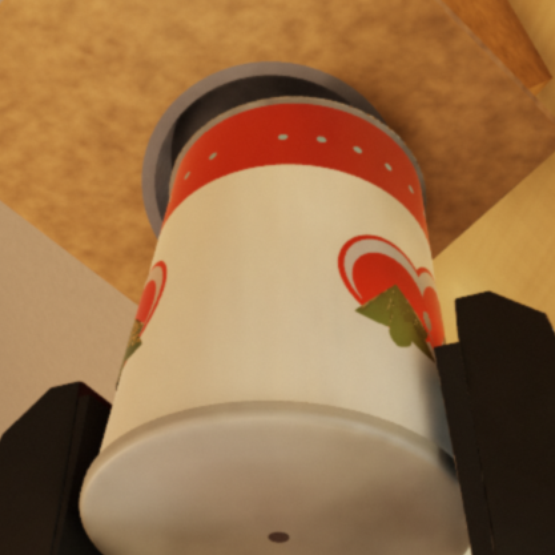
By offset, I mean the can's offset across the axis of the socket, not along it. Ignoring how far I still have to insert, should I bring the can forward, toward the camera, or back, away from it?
I should bring it back.

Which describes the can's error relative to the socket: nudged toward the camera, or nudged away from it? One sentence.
It's nudged toward the camera.

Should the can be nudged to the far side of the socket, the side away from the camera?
Yes

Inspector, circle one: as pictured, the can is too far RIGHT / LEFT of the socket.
Right

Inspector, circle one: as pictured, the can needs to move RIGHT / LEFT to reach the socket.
Left

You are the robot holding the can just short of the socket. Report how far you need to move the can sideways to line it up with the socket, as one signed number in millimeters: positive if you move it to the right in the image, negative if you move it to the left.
-4.9 mm

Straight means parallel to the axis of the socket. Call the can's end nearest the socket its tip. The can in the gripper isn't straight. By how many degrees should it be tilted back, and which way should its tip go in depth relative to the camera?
17°, tip away from the camera
